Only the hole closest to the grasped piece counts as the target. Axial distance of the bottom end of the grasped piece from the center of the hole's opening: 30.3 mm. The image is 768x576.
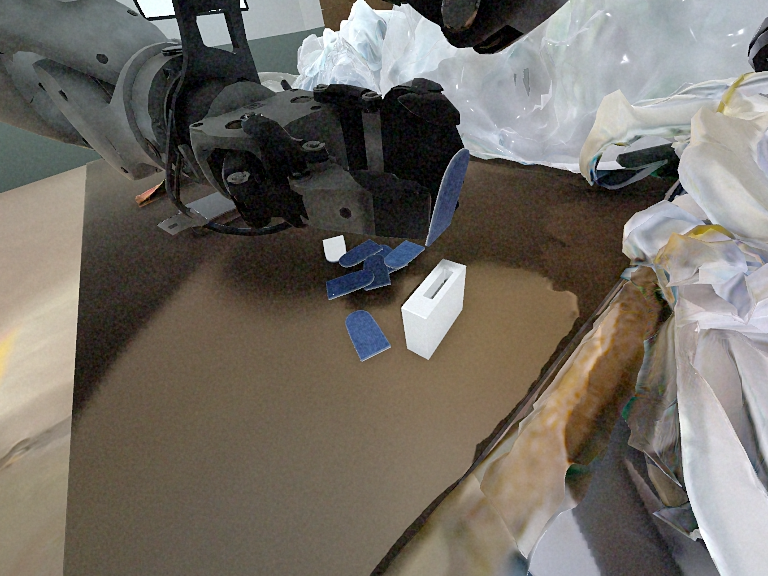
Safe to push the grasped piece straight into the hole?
No. Tilt the grasped piece's tail end 12 deg left and 8 deg farther from the camera, pivoting on its leading end. Then guide it straight in.
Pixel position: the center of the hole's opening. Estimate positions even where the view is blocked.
(438, 283)
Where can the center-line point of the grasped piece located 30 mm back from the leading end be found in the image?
(455, 170)
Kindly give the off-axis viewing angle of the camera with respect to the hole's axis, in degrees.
46 deg
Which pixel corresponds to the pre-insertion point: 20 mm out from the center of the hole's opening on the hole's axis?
(438, 252)
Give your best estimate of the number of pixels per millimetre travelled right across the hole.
2.0
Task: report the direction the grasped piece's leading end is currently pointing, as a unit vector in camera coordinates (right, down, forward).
[-0.05, 0.59, 0.80]
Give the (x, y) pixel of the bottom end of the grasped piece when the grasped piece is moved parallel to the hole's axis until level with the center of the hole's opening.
(438, 283)
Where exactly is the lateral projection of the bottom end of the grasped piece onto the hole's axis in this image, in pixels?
(438, 234)
